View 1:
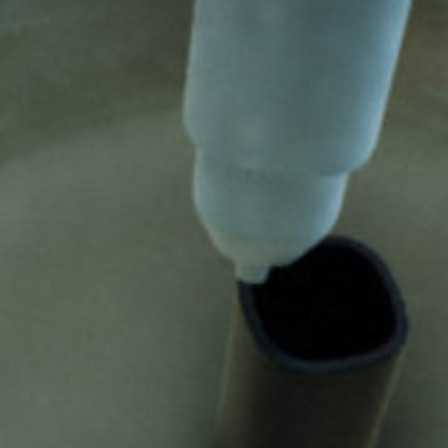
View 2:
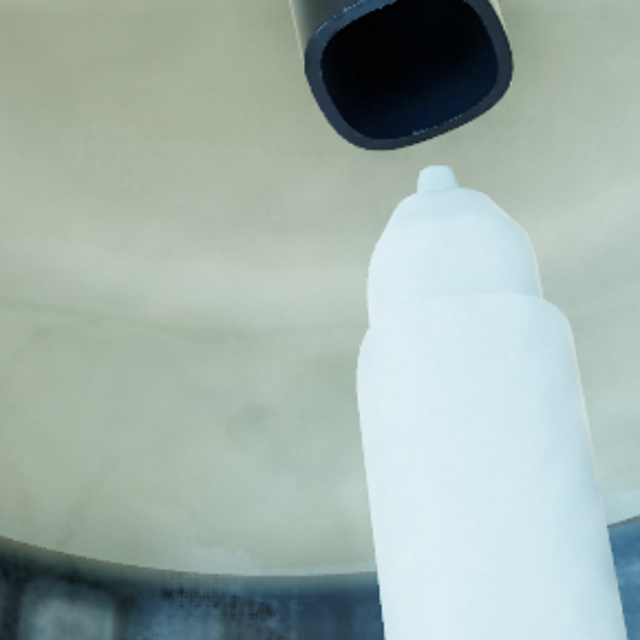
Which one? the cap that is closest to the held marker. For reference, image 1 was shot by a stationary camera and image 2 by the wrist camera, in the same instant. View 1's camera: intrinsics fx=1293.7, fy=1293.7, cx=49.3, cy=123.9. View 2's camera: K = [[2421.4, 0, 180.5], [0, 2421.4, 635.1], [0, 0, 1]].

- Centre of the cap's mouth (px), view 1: (322, 301)
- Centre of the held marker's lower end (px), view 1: (251, 275)
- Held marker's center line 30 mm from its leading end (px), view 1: (287, 68)
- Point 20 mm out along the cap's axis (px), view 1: (347, 188)
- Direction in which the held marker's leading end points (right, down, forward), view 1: [0.00, 0.72, 0.70]
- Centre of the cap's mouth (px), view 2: (409, 67)
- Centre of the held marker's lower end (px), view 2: (435, 174)
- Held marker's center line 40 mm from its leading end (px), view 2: (483, 502)
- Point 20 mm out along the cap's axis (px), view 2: (450, 219)
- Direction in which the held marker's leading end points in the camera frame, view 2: [-0.03, -0.78, 0.62]
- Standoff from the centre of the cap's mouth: 5.3 mm
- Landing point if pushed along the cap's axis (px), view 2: (424, 135)
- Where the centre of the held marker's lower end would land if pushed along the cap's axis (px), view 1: (247, 303)
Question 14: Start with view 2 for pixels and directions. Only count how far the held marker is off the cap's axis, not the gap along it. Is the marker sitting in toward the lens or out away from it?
out
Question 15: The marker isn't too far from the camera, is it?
Yes, it is.
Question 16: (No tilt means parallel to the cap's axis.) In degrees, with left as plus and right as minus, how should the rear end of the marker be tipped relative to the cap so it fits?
-4°
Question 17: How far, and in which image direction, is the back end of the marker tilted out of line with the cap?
4° to the left
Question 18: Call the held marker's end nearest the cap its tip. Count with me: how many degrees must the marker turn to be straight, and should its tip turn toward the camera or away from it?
2 degrees, toward the camera.
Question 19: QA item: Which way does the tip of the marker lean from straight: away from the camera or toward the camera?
The tip leans 2° away from the camera.
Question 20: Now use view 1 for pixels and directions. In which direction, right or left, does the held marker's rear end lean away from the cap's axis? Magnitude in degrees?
Right, 1°
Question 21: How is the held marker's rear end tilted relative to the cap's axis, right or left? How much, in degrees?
Right, 1°
